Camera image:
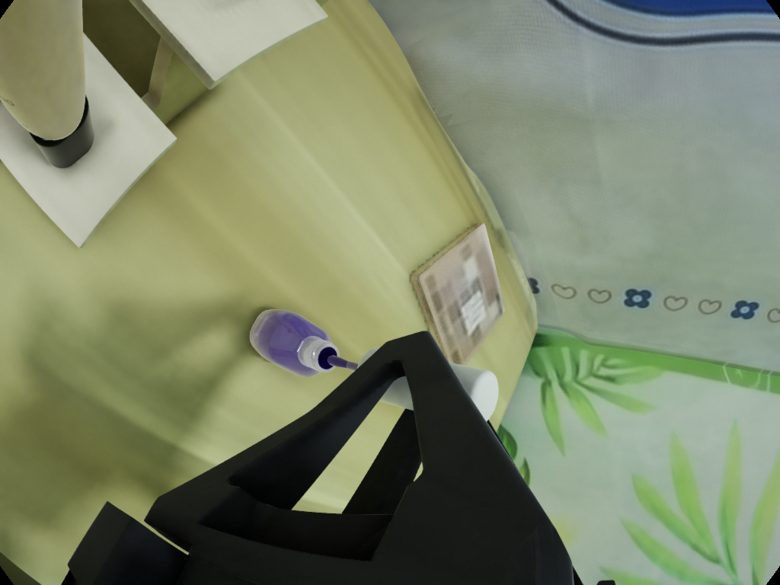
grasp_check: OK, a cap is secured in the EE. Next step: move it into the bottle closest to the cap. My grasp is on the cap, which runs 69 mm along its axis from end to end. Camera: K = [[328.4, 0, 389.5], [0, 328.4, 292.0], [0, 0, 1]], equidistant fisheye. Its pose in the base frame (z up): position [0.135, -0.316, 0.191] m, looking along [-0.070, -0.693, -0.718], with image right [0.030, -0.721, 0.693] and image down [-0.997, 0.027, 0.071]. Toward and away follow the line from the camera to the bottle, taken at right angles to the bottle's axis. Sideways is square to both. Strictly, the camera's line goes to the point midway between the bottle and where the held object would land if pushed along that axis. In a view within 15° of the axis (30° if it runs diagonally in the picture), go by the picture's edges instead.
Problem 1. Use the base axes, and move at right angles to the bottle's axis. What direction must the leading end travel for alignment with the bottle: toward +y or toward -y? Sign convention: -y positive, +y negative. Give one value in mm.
0

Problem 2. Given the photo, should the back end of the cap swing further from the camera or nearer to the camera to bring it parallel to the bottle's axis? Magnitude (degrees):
Further, 2.6°

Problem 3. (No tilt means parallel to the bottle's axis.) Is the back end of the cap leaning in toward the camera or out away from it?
toward

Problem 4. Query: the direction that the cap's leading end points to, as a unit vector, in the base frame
[-0.07, -0.01, -1.00]
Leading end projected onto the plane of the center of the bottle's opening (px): [327, 358]
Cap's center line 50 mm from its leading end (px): [428, 386]
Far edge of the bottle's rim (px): [336, 361]
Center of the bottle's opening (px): [327, 358]
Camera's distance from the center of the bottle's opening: 13.2 cm
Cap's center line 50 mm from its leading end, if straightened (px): [429, 397]
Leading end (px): [330, 359]

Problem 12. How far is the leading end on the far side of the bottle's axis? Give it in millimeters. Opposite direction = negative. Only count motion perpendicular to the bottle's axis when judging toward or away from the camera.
0

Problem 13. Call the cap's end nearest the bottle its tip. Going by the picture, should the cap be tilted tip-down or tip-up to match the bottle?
tip-up

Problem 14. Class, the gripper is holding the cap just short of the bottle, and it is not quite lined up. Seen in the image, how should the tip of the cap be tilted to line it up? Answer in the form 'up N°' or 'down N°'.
up 3.4°

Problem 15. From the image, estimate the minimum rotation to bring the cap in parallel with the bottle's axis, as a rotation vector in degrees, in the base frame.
[1, -4, 0]
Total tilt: 4.3°
